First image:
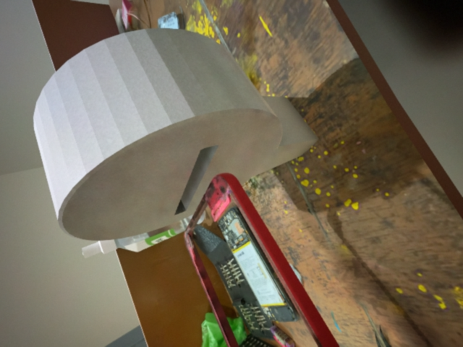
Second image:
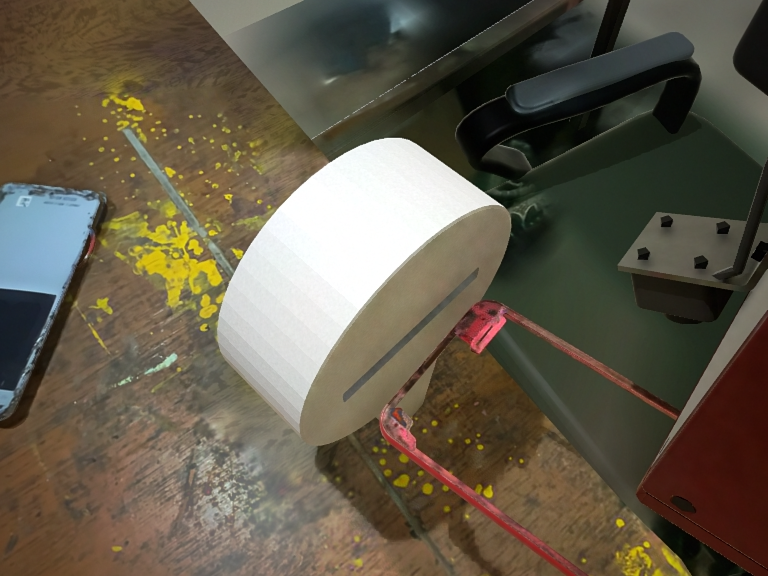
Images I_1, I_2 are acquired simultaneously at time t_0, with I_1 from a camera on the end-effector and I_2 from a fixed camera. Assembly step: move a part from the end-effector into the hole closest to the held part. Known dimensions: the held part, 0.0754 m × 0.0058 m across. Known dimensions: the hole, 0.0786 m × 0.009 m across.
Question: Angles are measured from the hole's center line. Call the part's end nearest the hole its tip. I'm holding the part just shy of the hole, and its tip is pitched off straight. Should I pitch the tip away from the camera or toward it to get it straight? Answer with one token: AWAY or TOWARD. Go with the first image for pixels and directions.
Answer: TOWARD
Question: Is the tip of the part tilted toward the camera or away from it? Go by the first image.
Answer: away
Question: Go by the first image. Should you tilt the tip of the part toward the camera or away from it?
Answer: toward
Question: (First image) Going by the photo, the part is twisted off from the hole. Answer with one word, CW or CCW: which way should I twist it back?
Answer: CCW
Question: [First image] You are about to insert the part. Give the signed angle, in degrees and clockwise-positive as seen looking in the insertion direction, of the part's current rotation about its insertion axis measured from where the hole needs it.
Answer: +5°
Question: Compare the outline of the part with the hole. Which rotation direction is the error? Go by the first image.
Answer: Clockwise
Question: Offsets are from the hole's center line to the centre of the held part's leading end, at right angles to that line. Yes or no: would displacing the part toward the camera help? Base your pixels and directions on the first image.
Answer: Yes
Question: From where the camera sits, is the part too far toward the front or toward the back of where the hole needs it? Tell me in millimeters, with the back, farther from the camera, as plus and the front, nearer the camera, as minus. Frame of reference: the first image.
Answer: +3.2 mm
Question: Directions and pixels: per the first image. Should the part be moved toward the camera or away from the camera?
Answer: toward the camera
